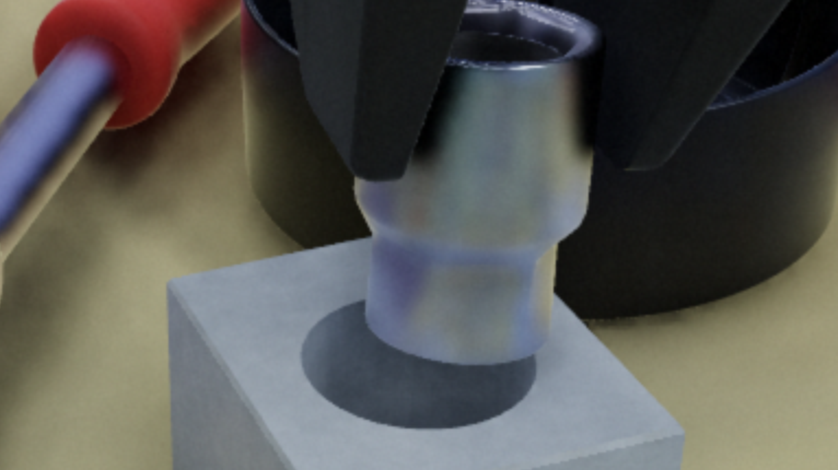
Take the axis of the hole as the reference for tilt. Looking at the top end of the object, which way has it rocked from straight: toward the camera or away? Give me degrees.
Away from the camera, 9°
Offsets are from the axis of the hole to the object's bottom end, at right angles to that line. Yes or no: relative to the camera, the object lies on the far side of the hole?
Yes
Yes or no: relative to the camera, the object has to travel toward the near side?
Yes
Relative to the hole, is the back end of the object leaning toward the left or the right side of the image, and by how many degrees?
Toward the right side, 2 degrees
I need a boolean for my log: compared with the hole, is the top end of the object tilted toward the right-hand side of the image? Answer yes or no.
yes
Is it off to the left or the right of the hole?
right
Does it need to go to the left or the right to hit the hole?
left
